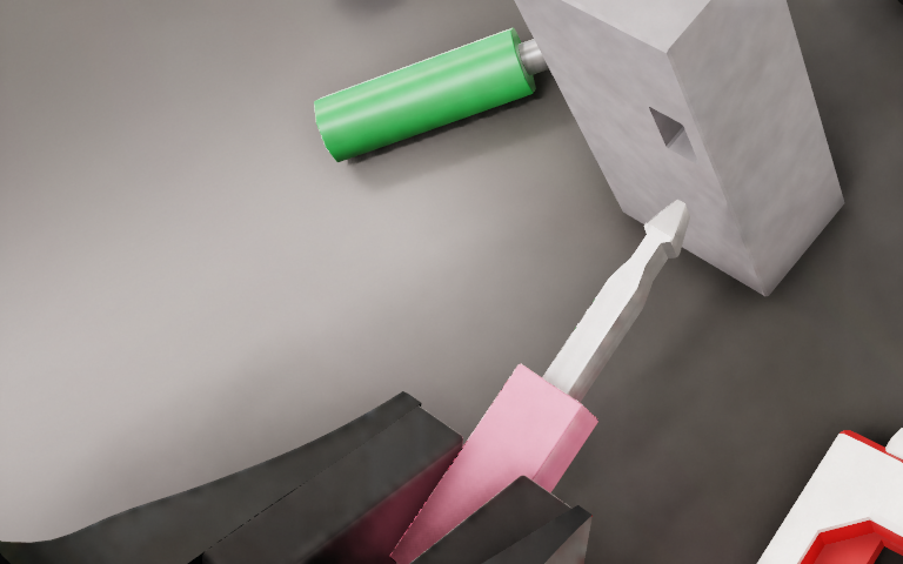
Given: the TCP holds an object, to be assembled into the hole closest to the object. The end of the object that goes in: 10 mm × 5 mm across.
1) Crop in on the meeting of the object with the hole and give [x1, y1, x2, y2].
[460, 20, 810, 370]
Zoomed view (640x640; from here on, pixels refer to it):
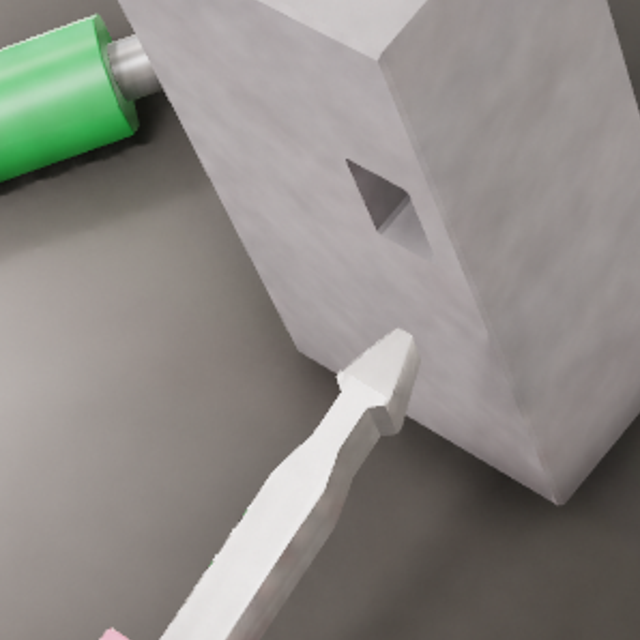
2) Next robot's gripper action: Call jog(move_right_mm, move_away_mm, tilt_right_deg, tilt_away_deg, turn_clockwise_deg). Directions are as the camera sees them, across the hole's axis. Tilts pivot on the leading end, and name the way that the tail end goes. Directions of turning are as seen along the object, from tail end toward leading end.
jog(-8.5, 4.3, -6, -6, -15)
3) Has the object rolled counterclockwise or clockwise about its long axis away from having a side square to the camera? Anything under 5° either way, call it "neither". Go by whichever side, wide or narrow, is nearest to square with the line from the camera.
counterclockwise
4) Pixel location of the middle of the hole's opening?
[392, 212]
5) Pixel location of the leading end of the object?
[409, 342]
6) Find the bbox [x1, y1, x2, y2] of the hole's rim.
[344, 157, 439, 267]
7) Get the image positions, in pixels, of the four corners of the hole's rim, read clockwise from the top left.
[344, 157], [407, 191], [439, 267], [377, 233]
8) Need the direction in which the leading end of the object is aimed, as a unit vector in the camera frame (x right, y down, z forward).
[0.56, -0.83, 0.06]
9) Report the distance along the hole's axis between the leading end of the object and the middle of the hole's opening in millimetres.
9.4 mm
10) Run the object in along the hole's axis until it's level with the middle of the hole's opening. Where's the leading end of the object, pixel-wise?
[476, 262]
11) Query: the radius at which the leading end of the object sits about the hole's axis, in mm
9.5 mm
